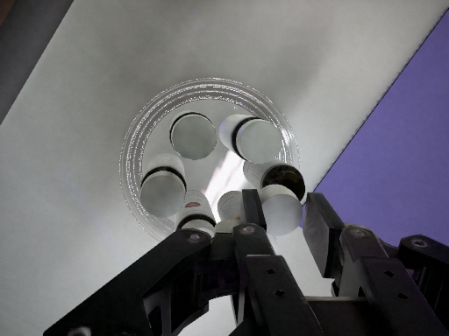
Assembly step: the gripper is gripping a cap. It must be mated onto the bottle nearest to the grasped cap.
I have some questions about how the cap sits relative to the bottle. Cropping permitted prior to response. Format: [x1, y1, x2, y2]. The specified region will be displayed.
[190, 140, 320, 270]
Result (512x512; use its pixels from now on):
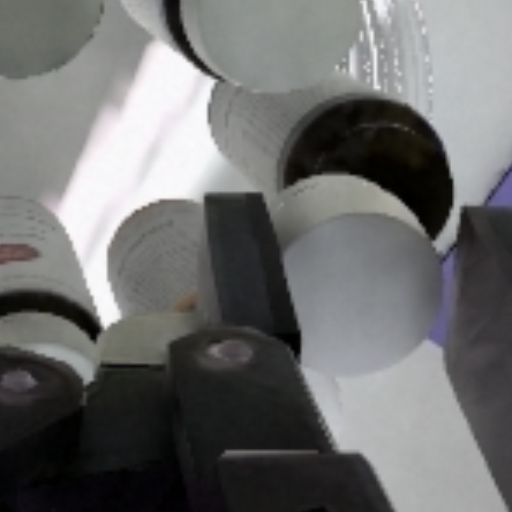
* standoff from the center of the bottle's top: 12.5 mm
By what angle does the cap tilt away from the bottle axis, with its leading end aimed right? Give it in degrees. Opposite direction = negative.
1
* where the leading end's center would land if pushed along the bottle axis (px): (303, 226)
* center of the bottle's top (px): (387, 196)
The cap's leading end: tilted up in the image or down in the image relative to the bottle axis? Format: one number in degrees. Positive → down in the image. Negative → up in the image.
-8
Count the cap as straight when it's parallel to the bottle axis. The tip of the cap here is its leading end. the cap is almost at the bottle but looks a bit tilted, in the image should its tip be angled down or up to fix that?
its tip should be angled down.
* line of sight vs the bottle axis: 22°
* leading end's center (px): (328, 251)
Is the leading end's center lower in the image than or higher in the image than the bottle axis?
lower
